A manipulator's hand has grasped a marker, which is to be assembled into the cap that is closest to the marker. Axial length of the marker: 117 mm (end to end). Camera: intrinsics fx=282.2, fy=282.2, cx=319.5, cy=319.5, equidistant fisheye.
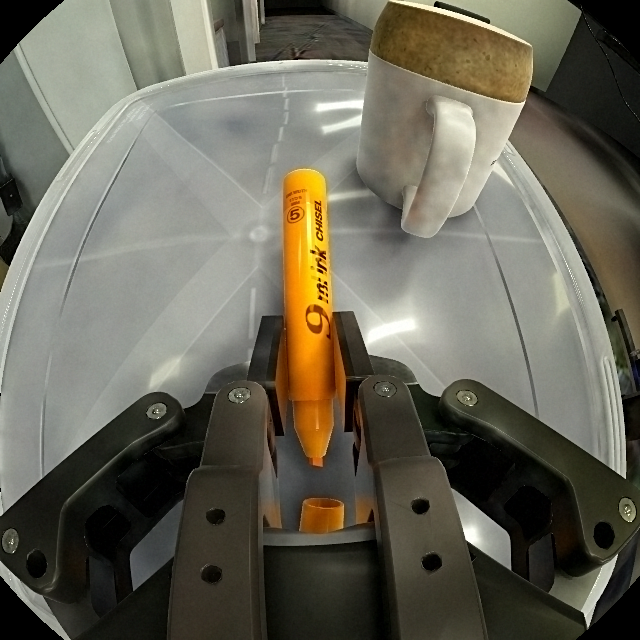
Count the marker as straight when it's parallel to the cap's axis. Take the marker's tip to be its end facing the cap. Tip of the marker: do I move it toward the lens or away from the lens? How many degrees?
Toward the lens, 10°
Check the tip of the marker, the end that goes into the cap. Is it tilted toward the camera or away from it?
Away from it
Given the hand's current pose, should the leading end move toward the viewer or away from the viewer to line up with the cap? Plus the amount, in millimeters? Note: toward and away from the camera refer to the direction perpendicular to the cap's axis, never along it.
Away, 8 mm
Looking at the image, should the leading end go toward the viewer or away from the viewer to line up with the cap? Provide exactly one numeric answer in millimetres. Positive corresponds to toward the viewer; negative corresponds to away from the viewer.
-8
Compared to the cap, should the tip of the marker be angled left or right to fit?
Left.
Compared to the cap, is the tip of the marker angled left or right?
Right.
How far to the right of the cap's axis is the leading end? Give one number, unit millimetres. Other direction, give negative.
-3
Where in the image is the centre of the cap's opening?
(323, 502)
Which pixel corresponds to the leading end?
(317, 467)
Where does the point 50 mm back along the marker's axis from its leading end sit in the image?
(310, 331)
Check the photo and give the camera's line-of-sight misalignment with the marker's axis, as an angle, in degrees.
71 deg
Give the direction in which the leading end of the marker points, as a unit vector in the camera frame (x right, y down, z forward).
[0.05, 0.98, -0.19]
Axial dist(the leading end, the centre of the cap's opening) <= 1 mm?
No
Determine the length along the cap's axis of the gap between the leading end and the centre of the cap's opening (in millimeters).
16 mm
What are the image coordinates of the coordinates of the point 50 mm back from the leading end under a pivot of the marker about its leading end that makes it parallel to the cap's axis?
(327, 337)
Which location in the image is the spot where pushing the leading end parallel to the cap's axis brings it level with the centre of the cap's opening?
(314, 508)
